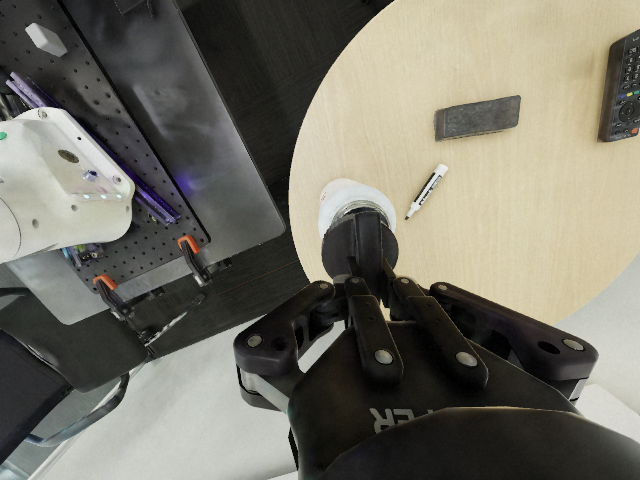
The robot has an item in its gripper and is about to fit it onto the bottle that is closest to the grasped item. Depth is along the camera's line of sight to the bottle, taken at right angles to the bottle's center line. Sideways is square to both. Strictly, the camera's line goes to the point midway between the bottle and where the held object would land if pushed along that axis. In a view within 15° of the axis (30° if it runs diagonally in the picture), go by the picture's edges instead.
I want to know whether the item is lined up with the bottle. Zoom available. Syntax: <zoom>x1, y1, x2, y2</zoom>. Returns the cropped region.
<zoom>280, 160, 410, 290</zoom>
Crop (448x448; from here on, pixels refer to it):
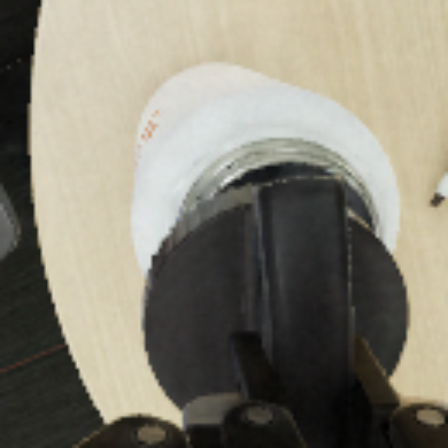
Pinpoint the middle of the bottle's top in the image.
(284, 254)
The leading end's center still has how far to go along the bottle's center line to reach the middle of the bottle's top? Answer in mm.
Can't tell exactly at this size: roughly 3 to 26 mm. A closer look would settle it.
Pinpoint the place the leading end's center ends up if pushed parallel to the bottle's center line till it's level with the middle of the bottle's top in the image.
(256, 285)
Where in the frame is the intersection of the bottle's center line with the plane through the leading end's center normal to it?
(292, 267)
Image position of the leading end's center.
(263, 299)
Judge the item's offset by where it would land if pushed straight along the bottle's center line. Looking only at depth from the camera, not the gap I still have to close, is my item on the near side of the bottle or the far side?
It's on the far side.
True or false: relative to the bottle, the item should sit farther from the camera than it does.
False
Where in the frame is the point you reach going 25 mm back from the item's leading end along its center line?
(278, 335)
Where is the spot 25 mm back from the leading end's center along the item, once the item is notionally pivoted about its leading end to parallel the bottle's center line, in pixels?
(278, 333)
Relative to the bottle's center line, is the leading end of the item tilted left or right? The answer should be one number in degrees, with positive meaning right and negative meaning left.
1
